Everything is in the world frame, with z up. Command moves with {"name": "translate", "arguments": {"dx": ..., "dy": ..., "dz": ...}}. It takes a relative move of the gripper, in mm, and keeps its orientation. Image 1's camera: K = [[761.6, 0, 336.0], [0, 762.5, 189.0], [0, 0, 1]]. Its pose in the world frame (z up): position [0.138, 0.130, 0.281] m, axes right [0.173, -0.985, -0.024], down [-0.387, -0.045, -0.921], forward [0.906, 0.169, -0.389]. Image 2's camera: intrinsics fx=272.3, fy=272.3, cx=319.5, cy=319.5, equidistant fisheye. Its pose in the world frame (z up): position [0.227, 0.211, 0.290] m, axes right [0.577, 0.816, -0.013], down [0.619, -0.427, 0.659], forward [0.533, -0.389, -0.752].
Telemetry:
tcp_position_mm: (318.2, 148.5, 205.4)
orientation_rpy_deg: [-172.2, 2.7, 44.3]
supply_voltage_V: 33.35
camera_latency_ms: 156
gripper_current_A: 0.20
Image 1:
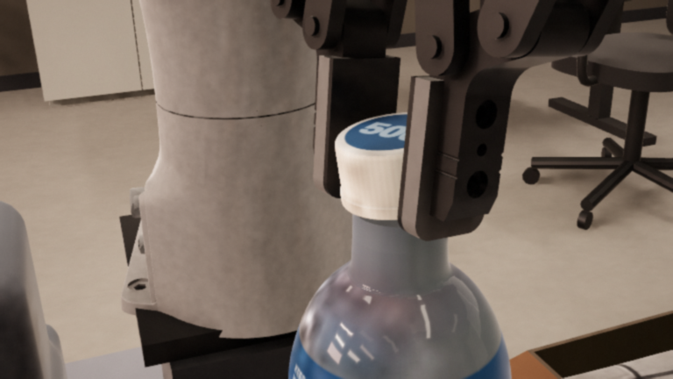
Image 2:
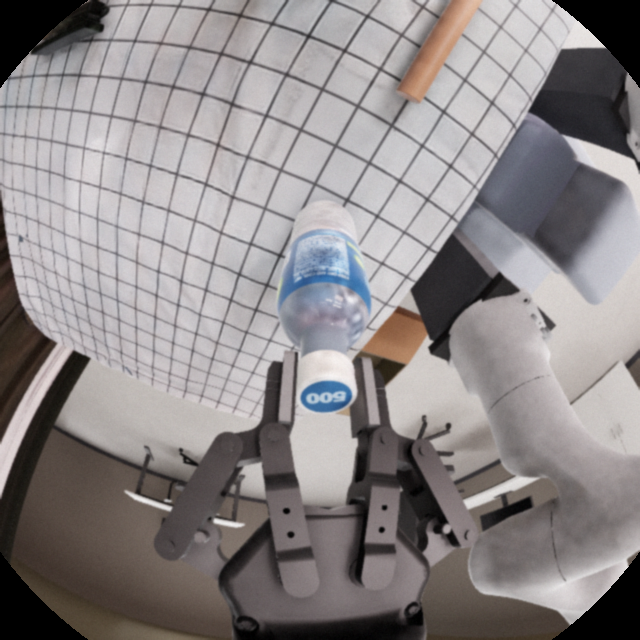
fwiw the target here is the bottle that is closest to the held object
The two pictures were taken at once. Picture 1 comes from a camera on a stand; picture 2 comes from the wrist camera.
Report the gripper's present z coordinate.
205.4 mm

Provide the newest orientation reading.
[-172.2, 2.7, 44.3]
